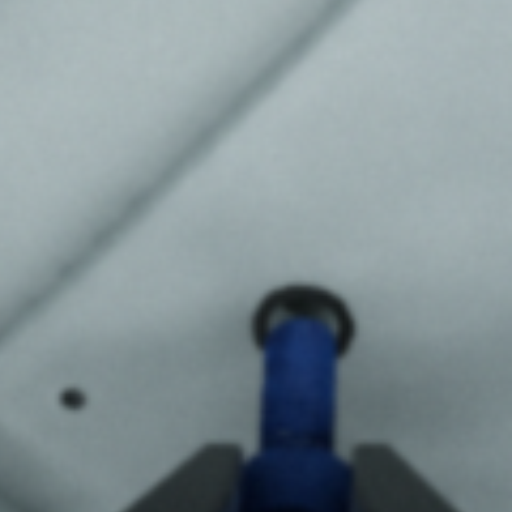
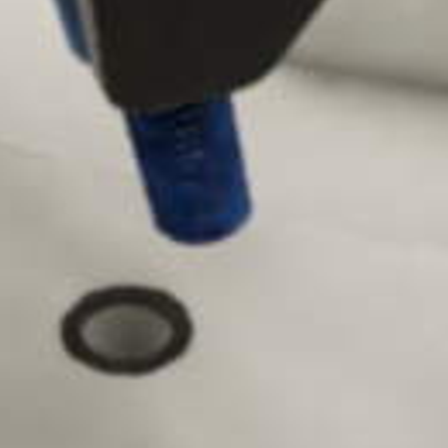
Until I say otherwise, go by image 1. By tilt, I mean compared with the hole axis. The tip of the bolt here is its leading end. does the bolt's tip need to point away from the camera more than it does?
yes
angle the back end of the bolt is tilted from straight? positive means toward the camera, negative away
-15°
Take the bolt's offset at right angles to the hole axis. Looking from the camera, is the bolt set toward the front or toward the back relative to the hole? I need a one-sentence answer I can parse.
It is set toward the front.
